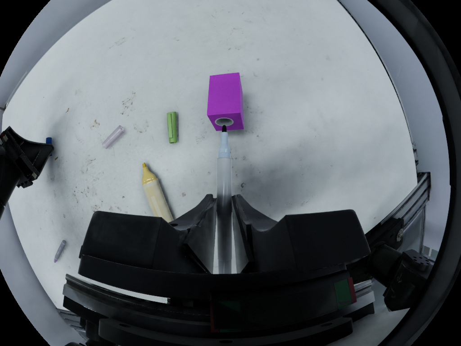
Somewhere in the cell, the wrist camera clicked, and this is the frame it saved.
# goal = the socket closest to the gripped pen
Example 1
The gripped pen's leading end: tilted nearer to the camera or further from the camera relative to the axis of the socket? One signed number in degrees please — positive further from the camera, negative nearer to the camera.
-6.0
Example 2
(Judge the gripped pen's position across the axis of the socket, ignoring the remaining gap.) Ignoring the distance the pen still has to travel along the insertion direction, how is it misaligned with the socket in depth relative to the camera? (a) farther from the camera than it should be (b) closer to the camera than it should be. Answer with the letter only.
b
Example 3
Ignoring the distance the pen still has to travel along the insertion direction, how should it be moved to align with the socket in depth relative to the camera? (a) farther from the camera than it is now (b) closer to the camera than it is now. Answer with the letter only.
a
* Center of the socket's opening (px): (224, 122)
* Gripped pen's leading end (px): (224, 125)
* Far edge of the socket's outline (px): (224, 125)
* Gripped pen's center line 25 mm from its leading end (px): (224, 151)
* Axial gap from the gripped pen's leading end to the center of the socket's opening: 8.6 mm
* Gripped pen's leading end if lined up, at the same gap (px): (224, 129)
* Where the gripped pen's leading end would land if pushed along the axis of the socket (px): (224, 116)
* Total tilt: 6.0 deg
